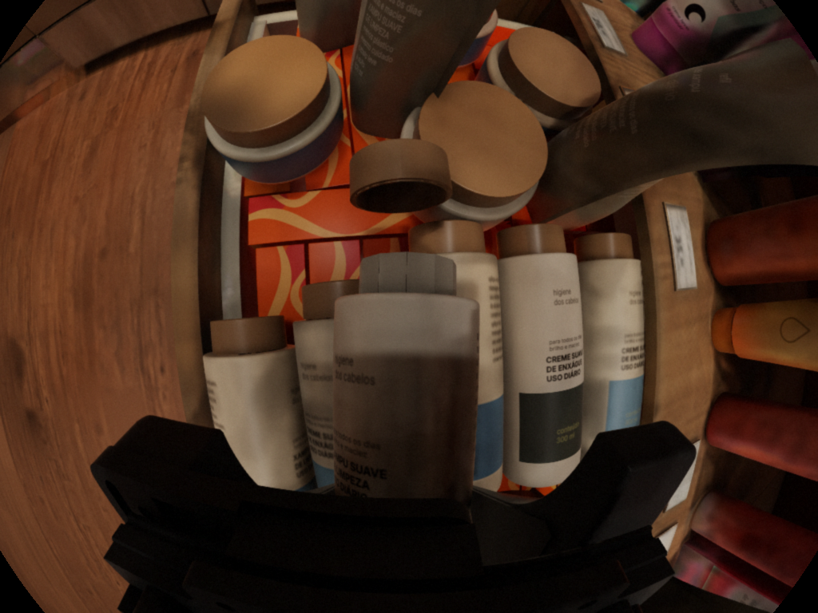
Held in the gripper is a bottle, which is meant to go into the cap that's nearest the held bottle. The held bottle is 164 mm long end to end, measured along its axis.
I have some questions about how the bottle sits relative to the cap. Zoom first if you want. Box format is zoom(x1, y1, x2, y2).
zoom(180, 40, 650, 510)
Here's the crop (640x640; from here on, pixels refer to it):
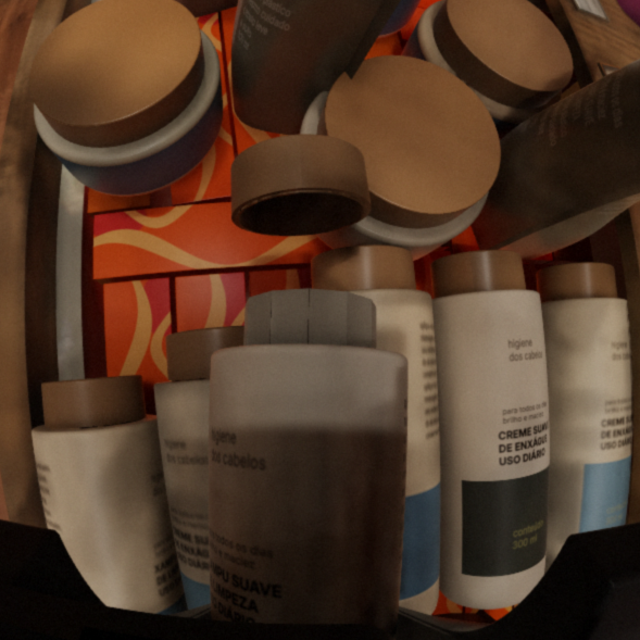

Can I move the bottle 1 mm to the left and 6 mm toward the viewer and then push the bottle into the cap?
No. That move goes the wrong way. Swing the bottle's rear end 6° to the right and 5° away from the viewer, pivoting on its leading end. Move the bottle 1 mm to the left and 6 mm away from the viewer. Then guide it straight in.

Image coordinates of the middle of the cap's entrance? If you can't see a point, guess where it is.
[301, 216]

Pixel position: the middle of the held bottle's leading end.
[310, 305]

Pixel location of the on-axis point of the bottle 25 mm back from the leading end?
[308, 388]

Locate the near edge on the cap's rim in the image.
[299, 193]

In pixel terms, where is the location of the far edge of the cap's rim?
[303, 235]

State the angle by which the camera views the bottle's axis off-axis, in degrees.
77°

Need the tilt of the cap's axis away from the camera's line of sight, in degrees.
71°

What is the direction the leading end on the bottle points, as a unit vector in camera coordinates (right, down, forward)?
[0.02, -1.00, 0.10]

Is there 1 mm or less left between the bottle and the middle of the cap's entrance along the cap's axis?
No

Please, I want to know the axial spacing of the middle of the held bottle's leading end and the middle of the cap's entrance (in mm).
30 mm

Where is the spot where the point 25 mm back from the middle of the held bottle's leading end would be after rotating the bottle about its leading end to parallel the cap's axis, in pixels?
[317, 388]

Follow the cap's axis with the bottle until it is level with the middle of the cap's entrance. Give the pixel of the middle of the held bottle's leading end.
[303, 210]

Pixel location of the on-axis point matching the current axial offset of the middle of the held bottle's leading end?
[308, 308]
